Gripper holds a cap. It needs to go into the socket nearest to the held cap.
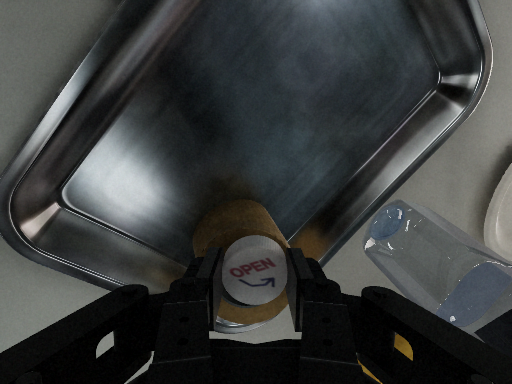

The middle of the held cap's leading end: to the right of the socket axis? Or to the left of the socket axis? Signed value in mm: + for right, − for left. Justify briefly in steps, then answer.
Leading end at [254, 264], socket at [246, 277]
Gap along the axis ≈ 12.8 mm
Pushed straight in, it lands at [254, 254]
Its miss has a component of 7.8 px right
Scale that way ≈ 1.82 px/mm
Offset = 7.8 / 1.82 = 4.3 mm
Answer: 4.3
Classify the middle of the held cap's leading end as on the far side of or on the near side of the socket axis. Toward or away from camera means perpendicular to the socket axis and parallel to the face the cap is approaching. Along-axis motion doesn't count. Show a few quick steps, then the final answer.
Leading end at [254, 264], socket at [246, 277]
Gap along the axis ≈ 12.8 mm
Pushed straight in, it lands at [254, 254]
Its miss has a component of 22.9 px to the near side
Scale that way ≈ 1.72 px/mm
Offset = 22.9 / 1.72 = 13.3 mm
Answer: near side
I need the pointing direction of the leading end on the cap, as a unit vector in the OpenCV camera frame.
[0.01, -0.25, 0.97]
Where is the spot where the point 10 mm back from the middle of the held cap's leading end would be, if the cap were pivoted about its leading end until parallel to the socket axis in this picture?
[254, 272]
